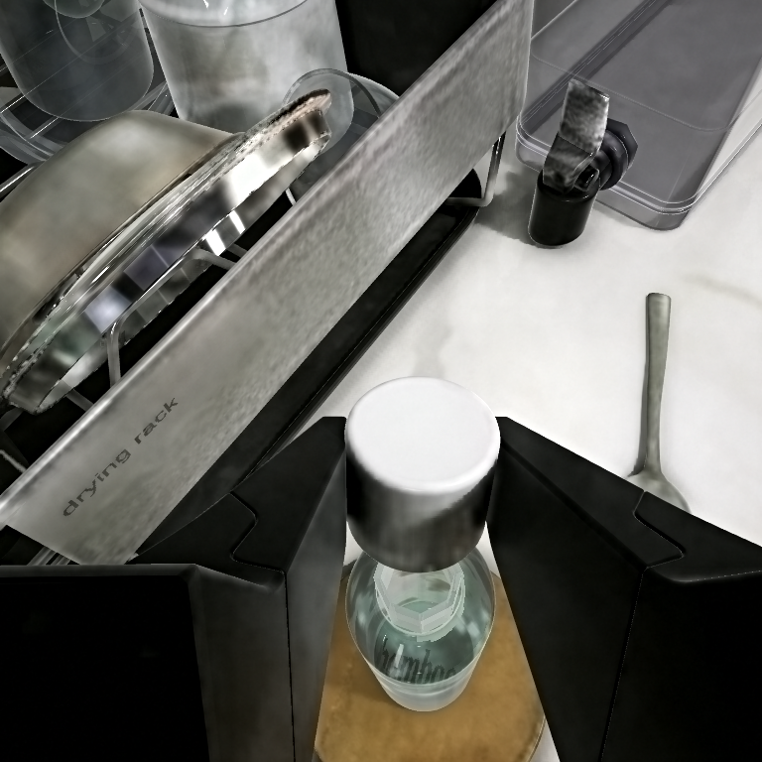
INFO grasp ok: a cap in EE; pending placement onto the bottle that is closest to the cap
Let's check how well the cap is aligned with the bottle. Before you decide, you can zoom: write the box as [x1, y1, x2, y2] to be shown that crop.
[250, 360, 610, 720]
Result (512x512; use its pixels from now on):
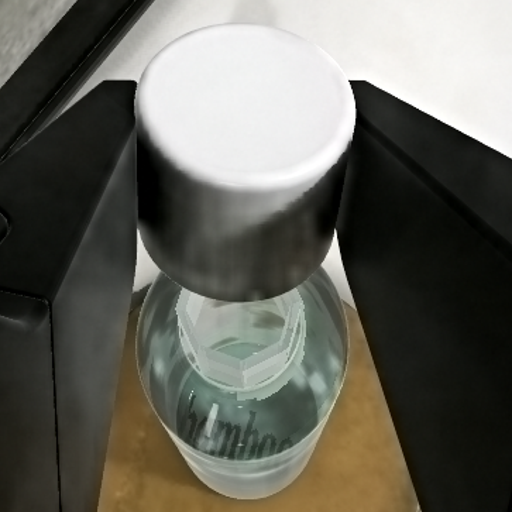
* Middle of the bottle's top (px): (238,304)
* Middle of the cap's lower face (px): (235,214)
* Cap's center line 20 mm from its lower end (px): (244,101)
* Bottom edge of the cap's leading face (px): (239,304)
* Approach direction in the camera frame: [0.07, 0.49, 0.87]
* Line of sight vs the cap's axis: 35 deg
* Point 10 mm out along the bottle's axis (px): (237,287)
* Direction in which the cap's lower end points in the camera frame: [-0.01, 0.72, 0.70]

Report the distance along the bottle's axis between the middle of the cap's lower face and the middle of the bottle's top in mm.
Hard to tell when looking along the axis: about 19 to 33 mm. A side view would help.
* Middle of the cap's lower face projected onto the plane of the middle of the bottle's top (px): (239,278)
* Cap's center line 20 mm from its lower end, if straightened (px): (231,150)

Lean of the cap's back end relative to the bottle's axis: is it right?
Yes

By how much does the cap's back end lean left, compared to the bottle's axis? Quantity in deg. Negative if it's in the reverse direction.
-4

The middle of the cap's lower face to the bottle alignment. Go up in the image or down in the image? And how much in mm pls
Down, 4 mm

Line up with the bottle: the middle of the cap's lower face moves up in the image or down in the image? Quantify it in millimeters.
Down, 4 mm

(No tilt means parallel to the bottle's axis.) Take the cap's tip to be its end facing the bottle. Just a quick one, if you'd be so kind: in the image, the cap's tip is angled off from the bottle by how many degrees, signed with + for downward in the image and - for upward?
+17°

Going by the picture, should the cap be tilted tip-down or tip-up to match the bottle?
tip-up
